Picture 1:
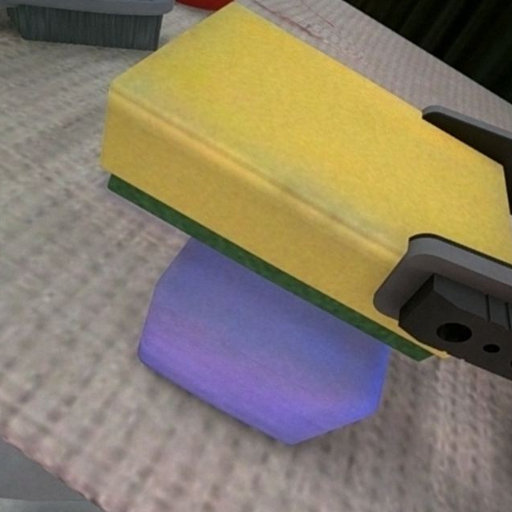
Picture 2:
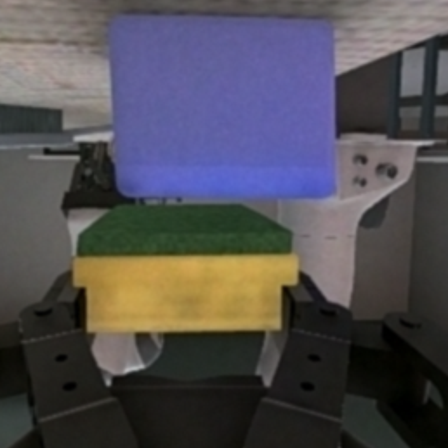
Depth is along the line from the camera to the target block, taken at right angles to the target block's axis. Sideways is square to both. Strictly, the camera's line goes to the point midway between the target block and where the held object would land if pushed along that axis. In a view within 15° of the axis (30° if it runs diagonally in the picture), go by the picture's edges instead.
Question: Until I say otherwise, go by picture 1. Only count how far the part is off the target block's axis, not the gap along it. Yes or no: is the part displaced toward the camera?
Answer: No
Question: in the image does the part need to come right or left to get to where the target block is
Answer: right
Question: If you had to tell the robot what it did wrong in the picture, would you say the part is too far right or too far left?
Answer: I'd say it's too far left.
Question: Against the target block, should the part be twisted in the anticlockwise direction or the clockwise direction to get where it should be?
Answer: clockwise
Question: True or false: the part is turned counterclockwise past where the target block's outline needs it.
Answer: True
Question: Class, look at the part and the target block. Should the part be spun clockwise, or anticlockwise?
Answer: clockwise
